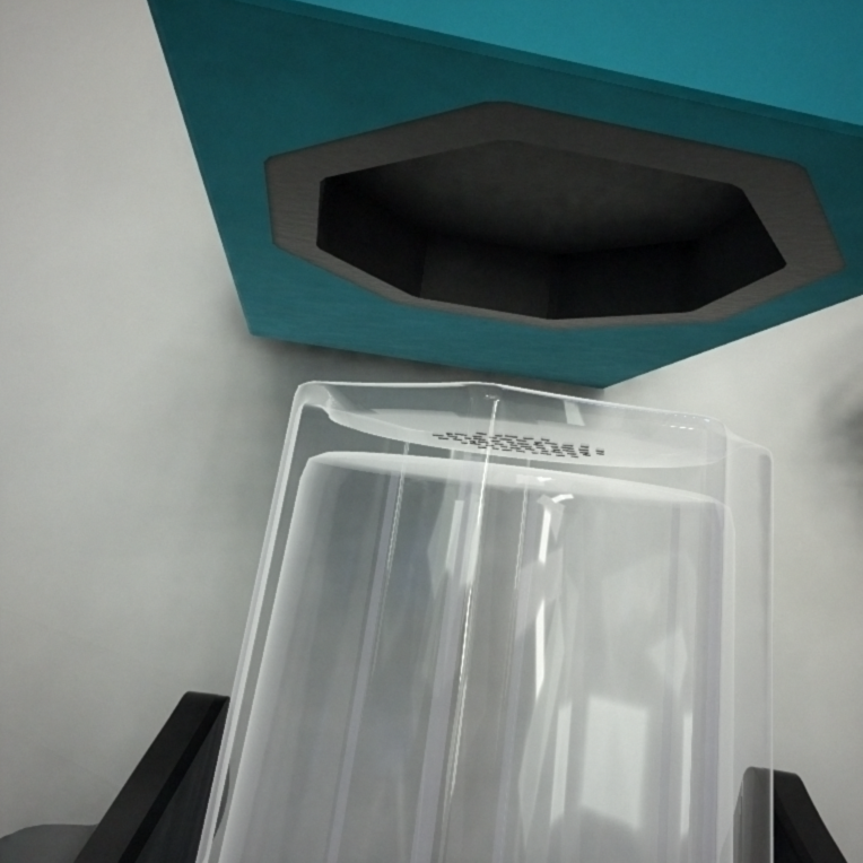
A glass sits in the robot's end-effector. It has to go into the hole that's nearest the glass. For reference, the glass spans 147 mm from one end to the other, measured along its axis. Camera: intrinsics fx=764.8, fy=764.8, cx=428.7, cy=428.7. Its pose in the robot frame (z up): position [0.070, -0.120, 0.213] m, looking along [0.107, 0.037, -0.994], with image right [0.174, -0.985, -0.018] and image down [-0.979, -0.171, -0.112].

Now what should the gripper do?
Shift the glass 7.2 mm further from the camera. Then push it straight in.
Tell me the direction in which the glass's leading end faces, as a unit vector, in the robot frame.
[1.00, 0.05, 0.01]
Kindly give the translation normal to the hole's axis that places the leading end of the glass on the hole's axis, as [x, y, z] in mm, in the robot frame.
[0.0, -0.2, -7.2]
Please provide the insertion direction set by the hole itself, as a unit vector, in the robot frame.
[1.00, 0.05, 0.00]
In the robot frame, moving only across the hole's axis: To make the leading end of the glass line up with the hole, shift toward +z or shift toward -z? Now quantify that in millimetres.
-z, 7.2 mm
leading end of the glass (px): (519,424)
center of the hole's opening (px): (535,256)
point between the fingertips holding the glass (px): (475,733)
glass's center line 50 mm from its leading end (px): (480,773)
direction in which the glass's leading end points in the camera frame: [0.12, -0.99, 0.10]
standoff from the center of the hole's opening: 28.5 mm
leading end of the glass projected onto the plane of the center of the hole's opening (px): (539,239)
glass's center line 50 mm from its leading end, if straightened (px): (481,774)
